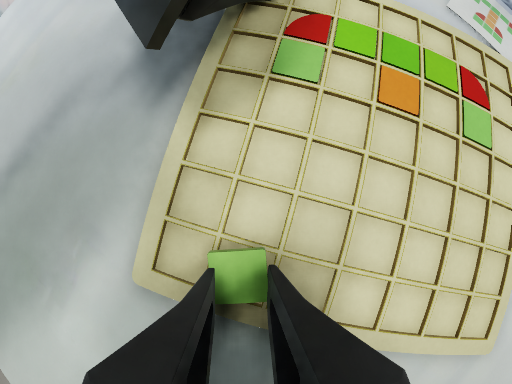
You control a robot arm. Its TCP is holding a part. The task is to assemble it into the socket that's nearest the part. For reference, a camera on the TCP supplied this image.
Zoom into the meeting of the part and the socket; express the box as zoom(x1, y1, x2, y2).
zoom(180, 220, 290, 330)
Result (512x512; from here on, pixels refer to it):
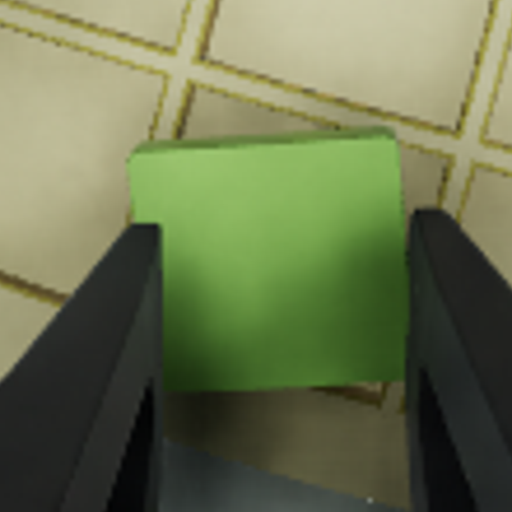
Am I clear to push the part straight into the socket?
Not yet. Swing the part's rear end 3° left and 12° toward the top of the picture, pivoting on its leading end. Twist it 20° clockwise, as seen from its rear end. Then push it straight in.
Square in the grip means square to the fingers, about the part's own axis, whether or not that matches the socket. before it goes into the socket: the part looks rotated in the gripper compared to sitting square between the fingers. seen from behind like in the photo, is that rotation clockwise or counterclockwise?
counterclockwise
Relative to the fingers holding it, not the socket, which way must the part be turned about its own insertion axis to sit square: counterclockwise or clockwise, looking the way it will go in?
Clockwise
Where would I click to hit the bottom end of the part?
(276, 256)
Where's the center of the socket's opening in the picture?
(283, 246)
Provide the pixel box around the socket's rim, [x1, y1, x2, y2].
[124, 84, 449, 402]
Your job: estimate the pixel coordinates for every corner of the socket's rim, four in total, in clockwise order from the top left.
(190, 84), (449, 159), (377, 402), (124, 324)
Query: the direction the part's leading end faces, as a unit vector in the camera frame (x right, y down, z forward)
[0.01, -0.07, 1.00]
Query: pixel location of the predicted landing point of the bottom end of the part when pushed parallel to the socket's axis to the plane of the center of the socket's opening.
(281, 248)
